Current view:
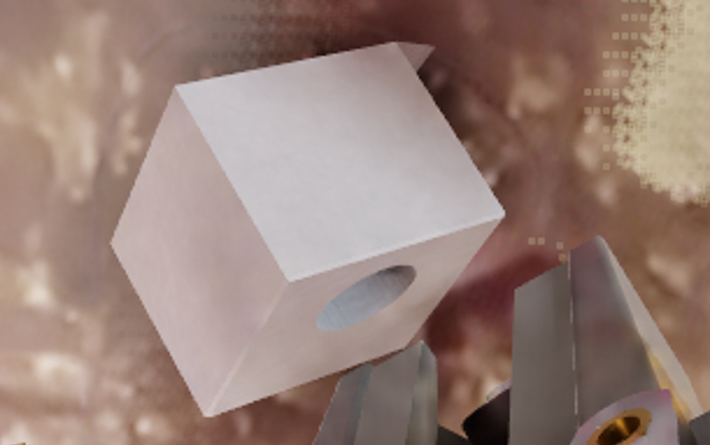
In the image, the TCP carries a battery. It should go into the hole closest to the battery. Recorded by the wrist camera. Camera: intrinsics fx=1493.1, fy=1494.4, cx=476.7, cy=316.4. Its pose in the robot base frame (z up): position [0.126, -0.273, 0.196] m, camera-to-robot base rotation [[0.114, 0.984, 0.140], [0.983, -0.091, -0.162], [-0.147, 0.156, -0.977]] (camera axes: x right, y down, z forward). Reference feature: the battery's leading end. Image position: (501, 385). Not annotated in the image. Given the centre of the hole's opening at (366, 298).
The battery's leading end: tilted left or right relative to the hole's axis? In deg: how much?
1 degree left
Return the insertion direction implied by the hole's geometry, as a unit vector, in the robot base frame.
[-0.82, -0.47, -0.32]
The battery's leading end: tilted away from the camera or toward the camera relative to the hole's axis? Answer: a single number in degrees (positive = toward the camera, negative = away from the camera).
7
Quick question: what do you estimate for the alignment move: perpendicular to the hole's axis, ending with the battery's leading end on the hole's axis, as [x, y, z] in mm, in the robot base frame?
[5.7, -8.2, -2.6]
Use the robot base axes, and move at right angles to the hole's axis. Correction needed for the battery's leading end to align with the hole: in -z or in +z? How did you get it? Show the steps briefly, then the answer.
Move right ≈ -8.9 mm, along [-0.41, 0.88, -0.24]
Move away from the camera ≈ 5.2 mm, along [0.40, -0.07, -0.92]
z: -8.9 × -0.24 + 5.2 × -0.92 = -2.6 mm
Answer: -z
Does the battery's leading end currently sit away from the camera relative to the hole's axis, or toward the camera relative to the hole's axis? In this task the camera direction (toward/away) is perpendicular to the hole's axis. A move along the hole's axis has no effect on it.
Toward
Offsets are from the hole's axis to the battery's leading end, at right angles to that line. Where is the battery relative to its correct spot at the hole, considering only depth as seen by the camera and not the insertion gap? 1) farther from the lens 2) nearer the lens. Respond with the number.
2
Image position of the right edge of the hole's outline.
(415, 268)
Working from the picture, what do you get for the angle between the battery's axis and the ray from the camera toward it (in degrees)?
84
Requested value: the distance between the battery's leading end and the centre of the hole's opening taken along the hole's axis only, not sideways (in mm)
20.6
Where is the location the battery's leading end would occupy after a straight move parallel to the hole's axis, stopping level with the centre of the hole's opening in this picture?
(419, 251)
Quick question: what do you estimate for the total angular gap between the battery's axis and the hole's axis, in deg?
8
